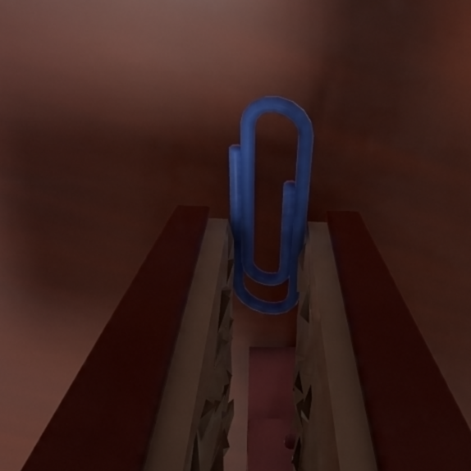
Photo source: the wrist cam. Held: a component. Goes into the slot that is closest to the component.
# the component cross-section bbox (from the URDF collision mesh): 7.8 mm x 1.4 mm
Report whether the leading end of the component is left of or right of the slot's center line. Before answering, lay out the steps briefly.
Leading end at [265, 311], slot at [313, 441]
Gap along the axis ≈ 29.7 mm
Pushed straight in, it lands at [257, 430]
Its miss has a component of 57.1 px left
Scale that way ≈ 6.84 px/mm
Offset = 57.1 / 6.84 = 8.3 mm
Answer: Left
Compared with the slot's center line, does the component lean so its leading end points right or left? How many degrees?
Right, 1 degree
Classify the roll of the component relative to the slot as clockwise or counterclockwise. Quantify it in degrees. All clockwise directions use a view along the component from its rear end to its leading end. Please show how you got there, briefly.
Across its leading end, its midline runs from [240, 305] to [290, 316]
Matched to the slot, that would run from [239, 311] to [290, 311]
So it's rolled about 15° clockwise
Answer: Clockwise, 15 degrees
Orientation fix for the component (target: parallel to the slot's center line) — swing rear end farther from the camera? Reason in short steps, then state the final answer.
If it were straight, the component would be seen about 36° from end-on
It's seen about 40° from end-on
Its rear end leans 40 - 36 = 4° farther from the camera, so its leading end points closer to the camera
Answer: No
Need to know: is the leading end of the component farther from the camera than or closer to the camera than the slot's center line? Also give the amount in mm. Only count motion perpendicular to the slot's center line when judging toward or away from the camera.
Farther, 0.6 mm
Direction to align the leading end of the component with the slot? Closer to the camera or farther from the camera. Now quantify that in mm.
Closer, 0.6 mm
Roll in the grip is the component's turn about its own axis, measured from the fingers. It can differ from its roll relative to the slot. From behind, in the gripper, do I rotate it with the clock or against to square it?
against
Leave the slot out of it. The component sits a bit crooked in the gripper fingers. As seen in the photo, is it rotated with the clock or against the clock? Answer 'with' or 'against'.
with
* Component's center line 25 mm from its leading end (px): [270, 127]
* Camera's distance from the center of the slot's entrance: 10.1 cm
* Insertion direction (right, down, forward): [-0.07, 0.68, 0.73]
